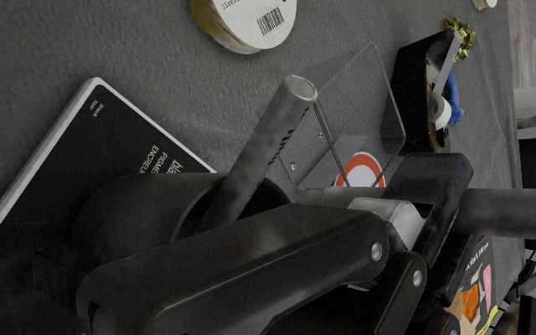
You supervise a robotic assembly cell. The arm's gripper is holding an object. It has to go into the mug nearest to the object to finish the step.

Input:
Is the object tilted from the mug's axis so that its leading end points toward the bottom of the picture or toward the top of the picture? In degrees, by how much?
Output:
1° down
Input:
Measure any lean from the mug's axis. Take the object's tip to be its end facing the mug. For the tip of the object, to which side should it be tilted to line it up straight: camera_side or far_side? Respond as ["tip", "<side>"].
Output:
["tip", "camera_side"]
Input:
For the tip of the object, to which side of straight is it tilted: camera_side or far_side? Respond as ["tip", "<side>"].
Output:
["tip", "far_side"]
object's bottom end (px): [296, 203]
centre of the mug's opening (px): [244, 264]
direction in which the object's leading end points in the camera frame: [-0.66, 0.03, 0.75]
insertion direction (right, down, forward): [-0.71, 0.00, 0.70]
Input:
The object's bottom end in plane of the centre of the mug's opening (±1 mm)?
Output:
no
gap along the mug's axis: 27 mm
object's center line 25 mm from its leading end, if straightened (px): [347, 207]
